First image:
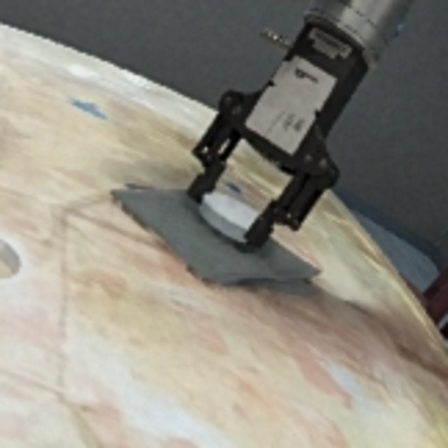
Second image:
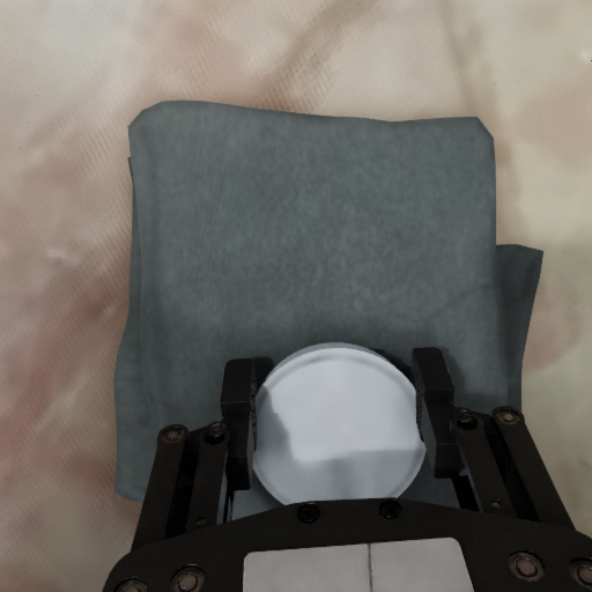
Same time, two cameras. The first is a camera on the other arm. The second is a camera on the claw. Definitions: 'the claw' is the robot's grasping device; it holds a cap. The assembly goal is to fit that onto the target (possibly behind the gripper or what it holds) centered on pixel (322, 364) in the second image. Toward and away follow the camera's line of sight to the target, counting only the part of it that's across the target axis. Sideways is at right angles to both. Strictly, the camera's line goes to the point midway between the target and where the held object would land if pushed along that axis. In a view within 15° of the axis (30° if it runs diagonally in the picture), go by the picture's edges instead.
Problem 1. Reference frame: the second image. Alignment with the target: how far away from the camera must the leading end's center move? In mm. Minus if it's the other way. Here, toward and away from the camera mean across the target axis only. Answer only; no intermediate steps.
-17.3

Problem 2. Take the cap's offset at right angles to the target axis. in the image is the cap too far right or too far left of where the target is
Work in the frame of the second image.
too far right

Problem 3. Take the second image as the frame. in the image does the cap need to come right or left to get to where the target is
left

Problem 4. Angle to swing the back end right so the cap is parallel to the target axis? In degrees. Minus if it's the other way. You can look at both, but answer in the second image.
-1
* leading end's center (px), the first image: (232, 224)
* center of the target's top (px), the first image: (219, 231)
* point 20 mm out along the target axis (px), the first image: (232, 206)
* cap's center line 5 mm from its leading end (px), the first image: (234, 218)
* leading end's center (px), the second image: (334, 422)
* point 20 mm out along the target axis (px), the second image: (325, 390)
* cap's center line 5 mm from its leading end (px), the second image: (335, 429)
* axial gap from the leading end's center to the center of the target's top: 4.3 mm
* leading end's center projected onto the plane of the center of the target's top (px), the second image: (333, 416)
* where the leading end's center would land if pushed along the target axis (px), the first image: (229, 229)

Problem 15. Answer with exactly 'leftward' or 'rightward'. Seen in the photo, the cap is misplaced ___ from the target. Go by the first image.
rightward

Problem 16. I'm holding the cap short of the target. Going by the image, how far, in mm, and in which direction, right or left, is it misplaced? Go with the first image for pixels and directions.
5.3 mm, right
